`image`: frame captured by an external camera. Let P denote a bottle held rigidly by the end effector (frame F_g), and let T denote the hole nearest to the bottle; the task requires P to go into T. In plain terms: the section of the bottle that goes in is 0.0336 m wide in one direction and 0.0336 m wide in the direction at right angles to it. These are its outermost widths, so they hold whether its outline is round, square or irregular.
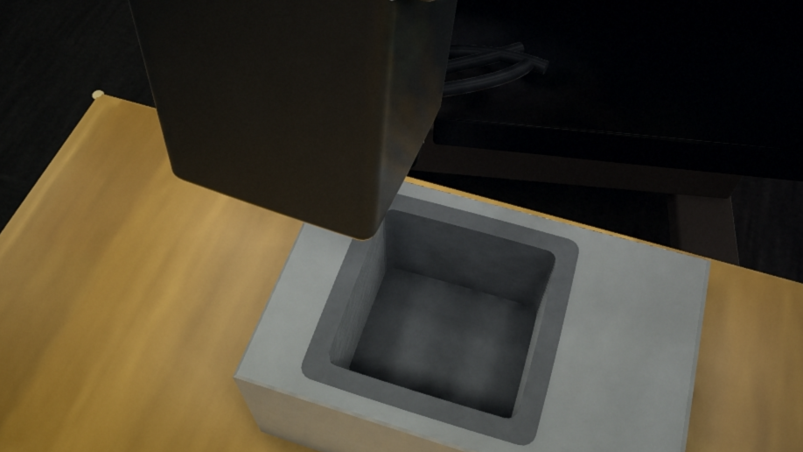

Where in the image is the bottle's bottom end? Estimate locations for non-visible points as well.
[313, 139]
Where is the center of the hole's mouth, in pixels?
[445, 305]
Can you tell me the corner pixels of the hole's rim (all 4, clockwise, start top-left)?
[385, 206], [559, 252], [516, 422], [323, 362]
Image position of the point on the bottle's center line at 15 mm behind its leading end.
[310, 64]
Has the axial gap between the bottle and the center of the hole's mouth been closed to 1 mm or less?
no
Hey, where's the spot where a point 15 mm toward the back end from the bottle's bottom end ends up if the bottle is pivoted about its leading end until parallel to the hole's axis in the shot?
[302, 72]
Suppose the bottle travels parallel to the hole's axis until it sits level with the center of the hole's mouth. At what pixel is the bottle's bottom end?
[334, 275]
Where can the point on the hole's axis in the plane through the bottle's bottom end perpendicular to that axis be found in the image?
[460, 174]
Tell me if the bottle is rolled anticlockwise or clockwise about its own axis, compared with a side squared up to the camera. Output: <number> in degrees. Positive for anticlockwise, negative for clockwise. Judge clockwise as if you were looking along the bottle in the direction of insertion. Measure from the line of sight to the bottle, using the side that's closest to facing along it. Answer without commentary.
-25.7
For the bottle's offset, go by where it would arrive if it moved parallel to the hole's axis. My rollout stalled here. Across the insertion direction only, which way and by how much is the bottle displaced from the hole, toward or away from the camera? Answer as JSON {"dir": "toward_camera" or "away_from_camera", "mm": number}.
{"dir": "away_from_camera", "mm": 7.8}
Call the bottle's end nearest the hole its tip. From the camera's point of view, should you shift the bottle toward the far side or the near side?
The near side
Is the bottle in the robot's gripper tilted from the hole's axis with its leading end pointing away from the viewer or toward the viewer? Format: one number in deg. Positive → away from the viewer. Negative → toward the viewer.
-6.5
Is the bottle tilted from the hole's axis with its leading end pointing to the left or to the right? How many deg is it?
4.3 deg left
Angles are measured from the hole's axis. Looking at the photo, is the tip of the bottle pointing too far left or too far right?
It's pointing too far left.
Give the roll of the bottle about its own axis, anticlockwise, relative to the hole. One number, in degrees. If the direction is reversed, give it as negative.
-2.9
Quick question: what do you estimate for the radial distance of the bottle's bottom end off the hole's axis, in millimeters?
24.2
